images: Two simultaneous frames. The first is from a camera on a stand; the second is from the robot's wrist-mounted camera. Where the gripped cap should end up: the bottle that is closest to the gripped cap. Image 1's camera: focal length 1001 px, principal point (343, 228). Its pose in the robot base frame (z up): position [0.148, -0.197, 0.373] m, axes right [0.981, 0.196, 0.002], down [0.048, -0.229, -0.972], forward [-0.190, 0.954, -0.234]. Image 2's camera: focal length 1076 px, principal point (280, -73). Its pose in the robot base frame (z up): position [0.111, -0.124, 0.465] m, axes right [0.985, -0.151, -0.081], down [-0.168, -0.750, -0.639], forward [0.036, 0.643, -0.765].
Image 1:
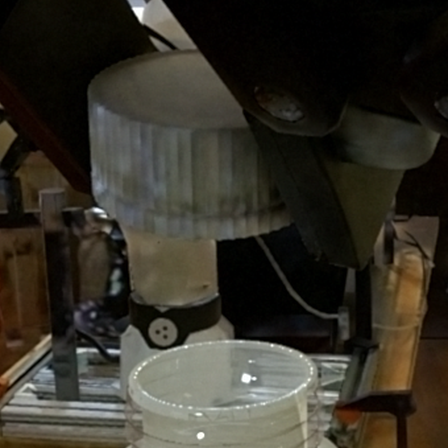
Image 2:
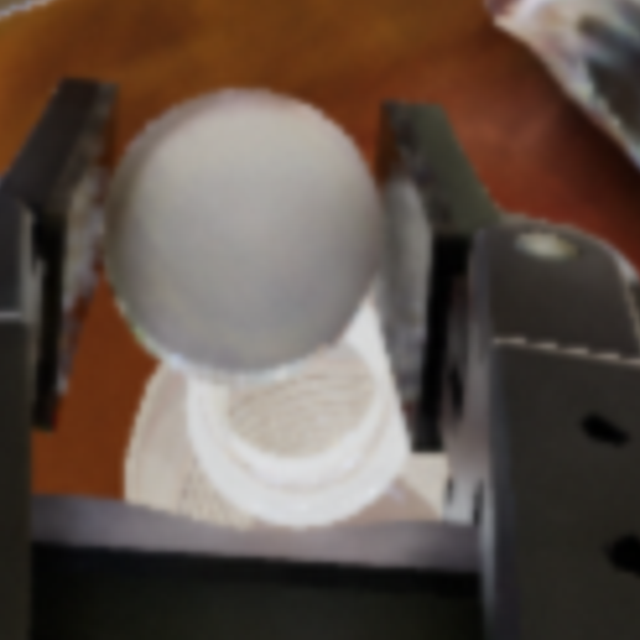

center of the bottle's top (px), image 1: (224, 371)
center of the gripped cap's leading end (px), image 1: (209, 187)
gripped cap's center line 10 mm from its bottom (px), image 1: (208, 117)
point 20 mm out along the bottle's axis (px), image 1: (220, 224)
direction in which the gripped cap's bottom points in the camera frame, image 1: [-0.05, 0.88, 0.48]
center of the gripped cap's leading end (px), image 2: (240, 248)
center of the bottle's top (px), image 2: (293, 364)
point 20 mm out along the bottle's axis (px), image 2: (281, 307)
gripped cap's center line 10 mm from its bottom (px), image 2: (242, 231)
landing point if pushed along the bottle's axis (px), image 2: (260, 321)
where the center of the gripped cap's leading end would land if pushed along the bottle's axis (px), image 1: (214, 353)
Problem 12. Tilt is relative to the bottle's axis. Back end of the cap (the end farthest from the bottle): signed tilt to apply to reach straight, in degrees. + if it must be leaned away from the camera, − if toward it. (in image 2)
14.6°
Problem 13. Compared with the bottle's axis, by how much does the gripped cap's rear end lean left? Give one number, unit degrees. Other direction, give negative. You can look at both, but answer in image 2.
-4.0
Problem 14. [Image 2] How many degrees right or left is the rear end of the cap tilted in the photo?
4.0° right.
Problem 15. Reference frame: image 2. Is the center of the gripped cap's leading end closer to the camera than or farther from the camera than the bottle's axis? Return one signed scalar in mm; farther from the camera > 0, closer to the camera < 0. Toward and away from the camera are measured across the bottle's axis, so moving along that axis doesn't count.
6.7
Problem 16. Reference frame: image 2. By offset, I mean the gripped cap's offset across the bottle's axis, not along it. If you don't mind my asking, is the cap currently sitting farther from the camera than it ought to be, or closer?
farther
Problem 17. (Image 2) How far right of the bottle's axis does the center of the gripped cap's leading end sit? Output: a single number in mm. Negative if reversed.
-2.9
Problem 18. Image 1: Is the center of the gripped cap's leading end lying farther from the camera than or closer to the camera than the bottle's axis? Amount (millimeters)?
farther, 7.1 mm
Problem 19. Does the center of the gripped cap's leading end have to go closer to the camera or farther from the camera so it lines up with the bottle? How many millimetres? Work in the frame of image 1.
closer, 7.1 mm
